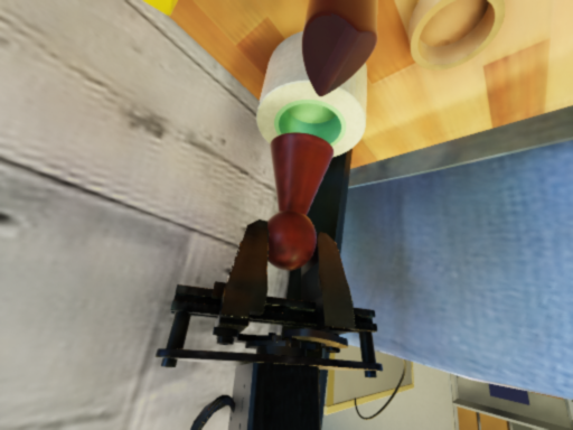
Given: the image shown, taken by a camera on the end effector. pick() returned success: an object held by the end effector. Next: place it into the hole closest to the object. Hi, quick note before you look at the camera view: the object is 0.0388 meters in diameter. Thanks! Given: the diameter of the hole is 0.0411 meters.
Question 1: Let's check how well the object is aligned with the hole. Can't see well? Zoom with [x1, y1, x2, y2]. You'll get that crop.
[130, 20, 440, 330]
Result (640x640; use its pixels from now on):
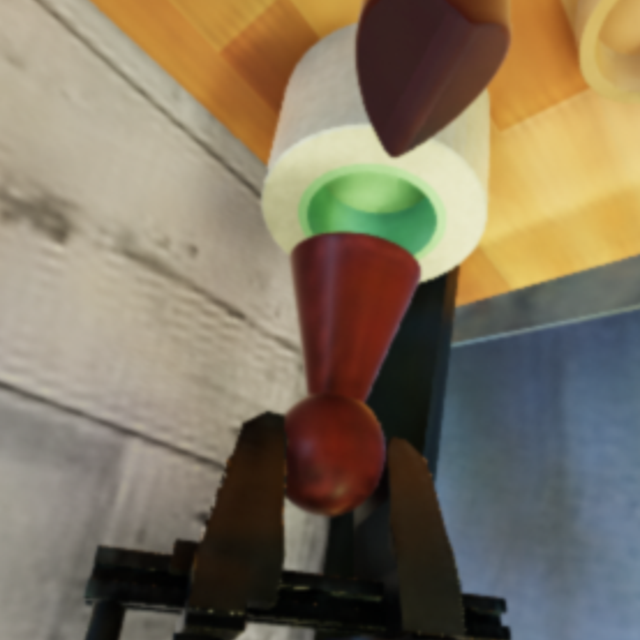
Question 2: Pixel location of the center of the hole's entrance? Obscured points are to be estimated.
(371, 223)
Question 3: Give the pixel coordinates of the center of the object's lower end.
(355, 266)
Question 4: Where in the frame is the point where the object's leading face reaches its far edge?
(351, 294)
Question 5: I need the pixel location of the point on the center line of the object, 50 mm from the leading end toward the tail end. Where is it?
(331, 433)
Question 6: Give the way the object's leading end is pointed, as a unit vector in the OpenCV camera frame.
[0.14, -0.97, 0.22]
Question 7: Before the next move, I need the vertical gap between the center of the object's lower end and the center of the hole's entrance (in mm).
21 mm
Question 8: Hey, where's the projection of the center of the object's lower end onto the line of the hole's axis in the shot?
(363, 278)
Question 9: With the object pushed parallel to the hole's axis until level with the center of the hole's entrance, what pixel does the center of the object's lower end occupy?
(362, 210)
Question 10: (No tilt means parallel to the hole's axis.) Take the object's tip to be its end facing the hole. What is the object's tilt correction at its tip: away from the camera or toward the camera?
The tip needs 9° away from the camera.
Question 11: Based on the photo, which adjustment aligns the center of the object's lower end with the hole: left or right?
right
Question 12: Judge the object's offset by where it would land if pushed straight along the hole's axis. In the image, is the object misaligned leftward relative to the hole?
Yes
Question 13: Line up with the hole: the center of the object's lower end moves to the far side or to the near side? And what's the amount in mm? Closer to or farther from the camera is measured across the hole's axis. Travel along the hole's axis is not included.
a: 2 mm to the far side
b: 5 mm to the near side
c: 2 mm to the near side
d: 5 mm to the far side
d
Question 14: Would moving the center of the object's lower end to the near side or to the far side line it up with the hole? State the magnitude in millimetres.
far side, 5 mm
